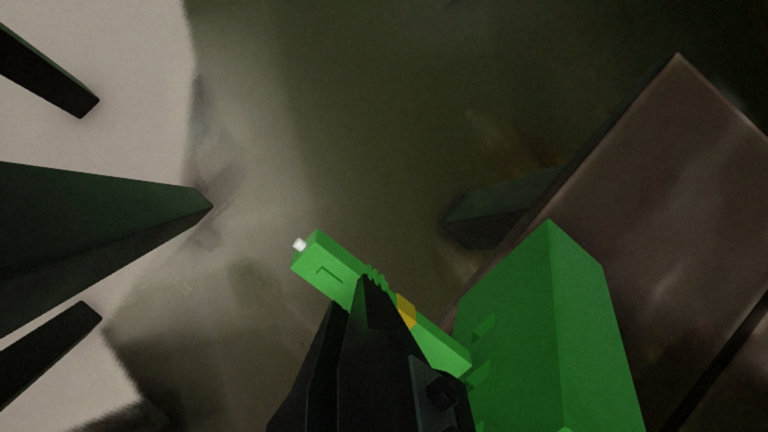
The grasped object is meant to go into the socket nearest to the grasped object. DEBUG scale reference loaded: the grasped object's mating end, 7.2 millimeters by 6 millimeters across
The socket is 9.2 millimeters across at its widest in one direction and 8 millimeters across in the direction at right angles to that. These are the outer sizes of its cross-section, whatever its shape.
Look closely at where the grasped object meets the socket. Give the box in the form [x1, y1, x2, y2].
[380, 290, 510, 420]
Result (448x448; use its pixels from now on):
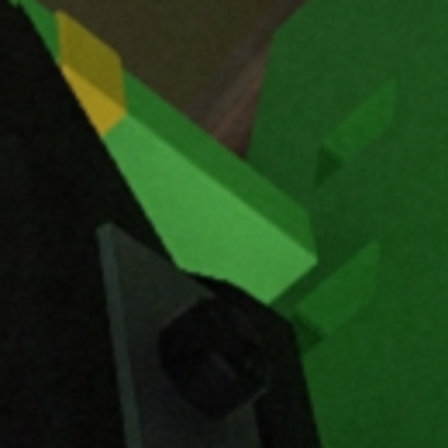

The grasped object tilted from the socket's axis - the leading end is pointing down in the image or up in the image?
up

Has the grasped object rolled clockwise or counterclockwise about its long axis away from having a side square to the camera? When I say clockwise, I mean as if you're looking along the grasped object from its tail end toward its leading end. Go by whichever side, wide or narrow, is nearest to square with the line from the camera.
clockwise

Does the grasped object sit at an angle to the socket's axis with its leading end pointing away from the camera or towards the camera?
away

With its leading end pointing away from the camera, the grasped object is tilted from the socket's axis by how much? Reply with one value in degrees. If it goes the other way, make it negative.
13

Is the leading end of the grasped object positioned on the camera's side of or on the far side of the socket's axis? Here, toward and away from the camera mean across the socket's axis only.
far side

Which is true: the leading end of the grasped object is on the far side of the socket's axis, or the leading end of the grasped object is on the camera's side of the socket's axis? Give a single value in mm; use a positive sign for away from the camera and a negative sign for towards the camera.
2

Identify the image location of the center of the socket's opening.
(332, 302)

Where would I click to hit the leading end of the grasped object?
(280, 266)

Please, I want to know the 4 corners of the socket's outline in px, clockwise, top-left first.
(293, 306), (381, 233), (374, 297), (283, 372)

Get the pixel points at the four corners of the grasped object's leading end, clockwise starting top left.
(239, 269), (310, 209), (323, 263), (249, 324)

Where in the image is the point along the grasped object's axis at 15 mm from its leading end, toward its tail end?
(128, 151)

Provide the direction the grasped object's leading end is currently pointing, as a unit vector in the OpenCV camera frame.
[0.74, 0.60, 0.30]

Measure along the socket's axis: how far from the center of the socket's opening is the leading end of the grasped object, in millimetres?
4 mm

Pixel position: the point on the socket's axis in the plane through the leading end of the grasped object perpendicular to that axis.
(292, 267)

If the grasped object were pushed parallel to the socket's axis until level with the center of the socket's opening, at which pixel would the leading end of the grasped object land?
(320, 301)
